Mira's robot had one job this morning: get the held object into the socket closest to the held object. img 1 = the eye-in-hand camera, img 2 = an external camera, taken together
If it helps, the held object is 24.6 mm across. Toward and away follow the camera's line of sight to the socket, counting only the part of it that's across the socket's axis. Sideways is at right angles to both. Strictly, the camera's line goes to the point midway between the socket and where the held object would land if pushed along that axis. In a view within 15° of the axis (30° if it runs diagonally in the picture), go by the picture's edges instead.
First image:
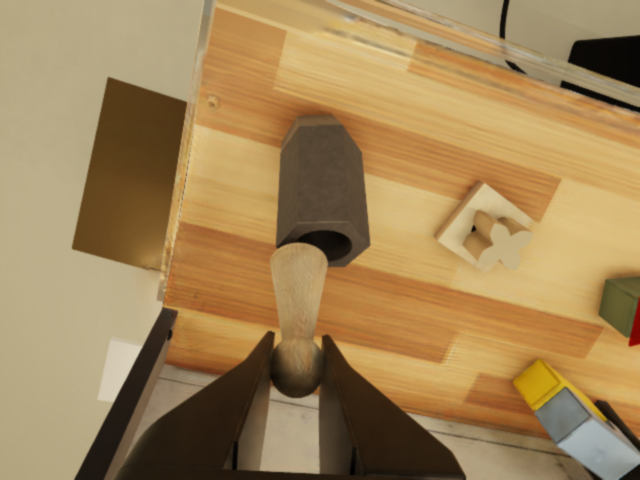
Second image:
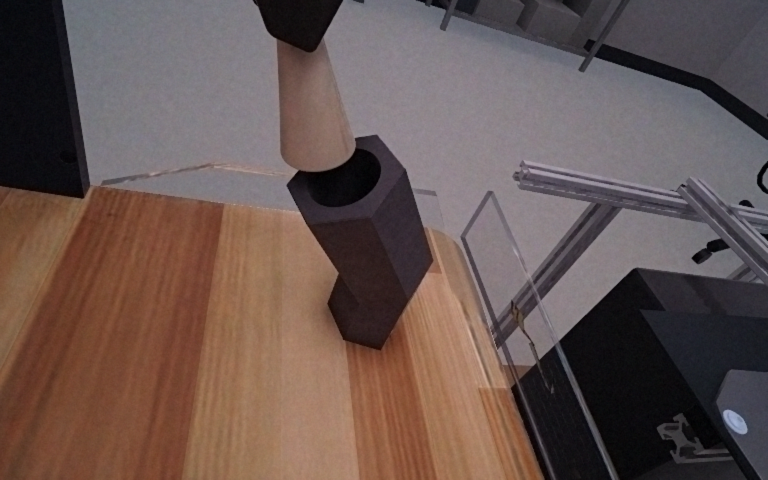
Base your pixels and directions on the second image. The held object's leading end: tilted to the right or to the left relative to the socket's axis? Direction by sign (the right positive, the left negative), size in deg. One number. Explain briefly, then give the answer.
Leading end at [318, 148]
30 mm back along its center line: [303, 61]
If it were straight, that would be at [279, 70]
The difference has a component of 26.4 px to the right
At about 3.61 px/mm, that's 26.4 / 3.61 = 7.3 mm
Its tail end leans asin(7.3 / 30) = 14° that way, so its leading end points to the left
Answer: -14
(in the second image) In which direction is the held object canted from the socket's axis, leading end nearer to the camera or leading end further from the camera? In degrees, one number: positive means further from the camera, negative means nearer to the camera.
-1
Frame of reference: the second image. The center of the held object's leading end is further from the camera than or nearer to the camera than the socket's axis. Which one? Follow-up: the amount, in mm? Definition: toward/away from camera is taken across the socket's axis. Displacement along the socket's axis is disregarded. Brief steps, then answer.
The second image: leading end at [318, 148], socket at [343, 176]
The first image: leading end at [299, 262], socket at [323, 246]
Let g be the gap along the axis, d the offset away from the second image's camera, and s the offset to the right in the second image
s ≈ -3.3 mm
In the second image it looks 11.7 mm out along the axis: 0.73 g + 0.69 d + 0.01 s = 11.7
In the first image it looks -10.6 mm across the axis (right is positive): -1.0 d + 0.1 s = -10.6
Solving: g = 6.4 mm, d = 10.3 mm
Answer: 10.3 mm further
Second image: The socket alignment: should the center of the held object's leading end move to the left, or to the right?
right
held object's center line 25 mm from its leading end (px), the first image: [298, 308]
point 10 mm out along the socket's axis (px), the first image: [323, 266]
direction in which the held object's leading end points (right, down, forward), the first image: [-0.02, -0.67, 0.74]
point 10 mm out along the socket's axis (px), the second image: [333, 154]
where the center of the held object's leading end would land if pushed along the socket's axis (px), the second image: [325, 161]
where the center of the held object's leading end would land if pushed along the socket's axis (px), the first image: [299, 250]
